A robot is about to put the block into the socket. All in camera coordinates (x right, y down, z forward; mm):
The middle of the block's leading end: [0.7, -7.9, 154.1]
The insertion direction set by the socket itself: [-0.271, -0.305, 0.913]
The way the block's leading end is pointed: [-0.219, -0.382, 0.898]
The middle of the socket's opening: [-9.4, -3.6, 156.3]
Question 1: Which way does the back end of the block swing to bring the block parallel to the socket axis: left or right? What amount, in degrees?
3° right
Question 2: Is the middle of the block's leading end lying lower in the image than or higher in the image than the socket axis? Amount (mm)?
4.7 mm higher
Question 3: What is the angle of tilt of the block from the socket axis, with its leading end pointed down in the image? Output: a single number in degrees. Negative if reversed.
-4
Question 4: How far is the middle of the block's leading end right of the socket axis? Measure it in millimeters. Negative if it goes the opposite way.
9.5
